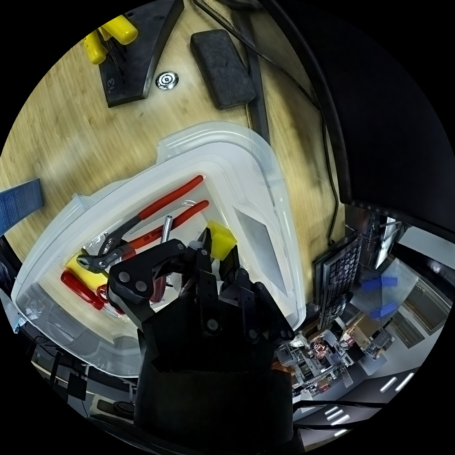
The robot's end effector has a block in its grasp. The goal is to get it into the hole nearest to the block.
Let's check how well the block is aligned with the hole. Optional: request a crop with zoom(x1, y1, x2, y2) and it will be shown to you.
zoom(160, 200, 260, 300)
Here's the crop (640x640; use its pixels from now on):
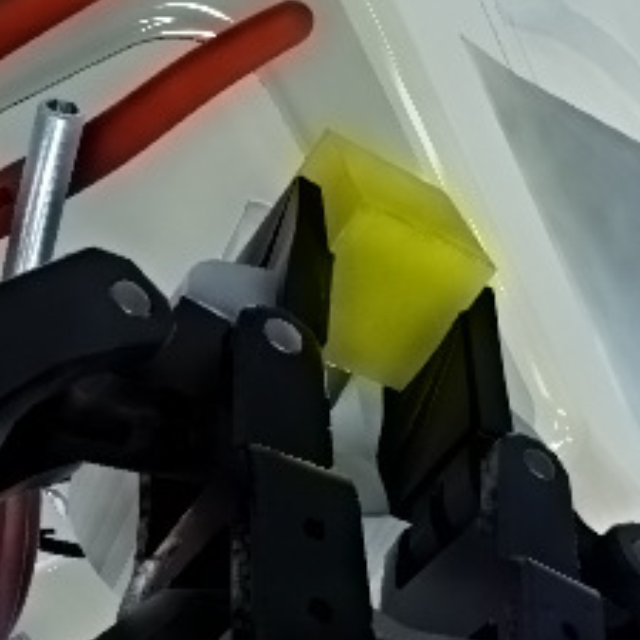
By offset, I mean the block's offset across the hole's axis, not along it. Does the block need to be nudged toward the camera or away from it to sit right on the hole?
Away from it
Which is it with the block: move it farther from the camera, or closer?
Move it farther from the camera, 7.3 mm.
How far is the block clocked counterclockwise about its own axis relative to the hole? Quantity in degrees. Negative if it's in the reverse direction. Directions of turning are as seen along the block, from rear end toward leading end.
7
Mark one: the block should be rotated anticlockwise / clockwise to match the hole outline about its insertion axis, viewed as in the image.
clockwise
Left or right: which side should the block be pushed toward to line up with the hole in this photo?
right
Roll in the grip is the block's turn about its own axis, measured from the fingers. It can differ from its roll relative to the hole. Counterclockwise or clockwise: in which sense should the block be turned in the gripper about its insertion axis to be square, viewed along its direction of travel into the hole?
Clockwise
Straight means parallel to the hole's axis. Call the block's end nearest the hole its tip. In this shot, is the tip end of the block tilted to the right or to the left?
It's tilted to the left.
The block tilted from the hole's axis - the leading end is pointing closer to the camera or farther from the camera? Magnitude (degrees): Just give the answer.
Closer, 3°
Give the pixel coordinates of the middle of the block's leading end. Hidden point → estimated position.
(321,320)
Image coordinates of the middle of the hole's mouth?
(295,392)
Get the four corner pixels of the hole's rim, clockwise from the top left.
(224,327), (353,373), (373,462), (227,415)
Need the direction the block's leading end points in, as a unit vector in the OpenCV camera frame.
[-0.57, 0.79, 0.22]
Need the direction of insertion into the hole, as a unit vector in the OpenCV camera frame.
[-0.47, 0.84, 0.27]
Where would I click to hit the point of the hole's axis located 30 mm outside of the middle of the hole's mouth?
(374,251)
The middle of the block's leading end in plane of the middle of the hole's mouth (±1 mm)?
No
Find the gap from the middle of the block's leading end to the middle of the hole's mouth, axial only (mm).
18.1 mm
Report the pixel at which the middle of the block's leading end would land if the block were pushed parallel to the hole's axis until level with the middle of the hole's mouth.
(274,406)
